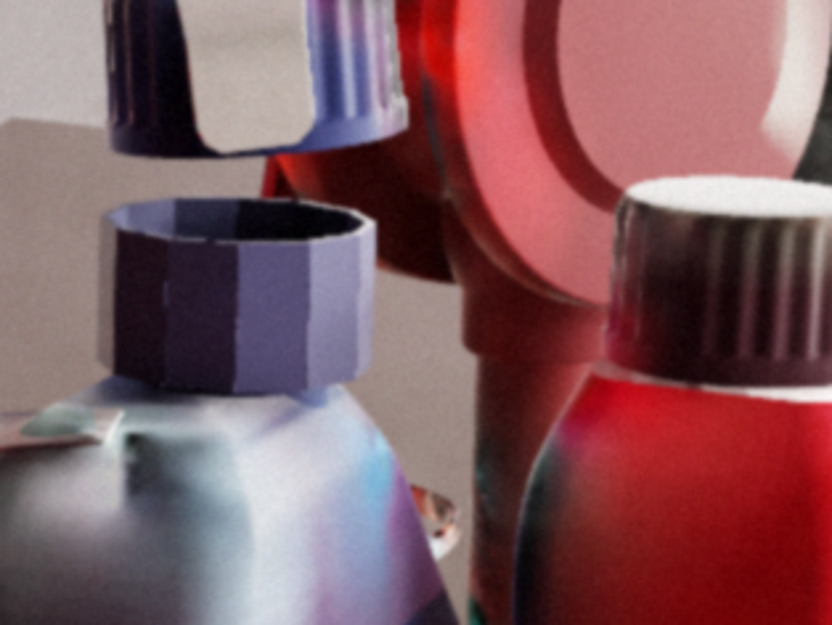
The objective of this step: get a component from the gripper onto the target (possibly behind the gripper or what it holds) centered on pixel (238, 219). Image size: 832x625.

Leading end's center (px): (257, 134)
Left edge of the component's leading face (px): (107, 145)
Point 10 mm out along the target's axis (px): (240, 155)
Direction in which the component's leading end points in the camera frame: [0.06, 0.98, 0.16]
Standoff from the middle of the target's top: 10.2 mm
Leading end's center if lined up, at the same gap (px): (240, 154)
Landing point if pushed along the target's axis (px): (256, 196)

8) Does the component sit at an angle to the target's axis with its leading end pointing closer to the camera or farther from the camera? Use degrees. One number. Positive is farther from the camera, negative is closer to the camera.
0

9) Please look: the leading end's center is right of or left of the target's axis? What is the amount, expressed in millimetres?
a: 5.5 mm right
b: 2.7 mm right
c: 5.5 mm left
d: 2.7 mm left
b

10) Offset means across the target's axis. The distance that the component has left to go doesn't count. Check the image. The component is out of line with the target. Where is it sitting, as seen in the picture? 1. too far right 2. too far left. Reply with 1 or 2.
1

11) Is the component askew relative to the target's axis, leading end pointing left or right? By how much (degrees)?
6° right

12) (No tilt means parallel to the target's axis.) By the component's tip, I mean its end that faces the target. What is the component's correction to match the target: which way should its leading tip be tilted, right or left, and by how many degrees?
Left, 6 degrees

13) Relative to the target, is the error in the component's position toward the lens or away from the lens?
Away from the lens
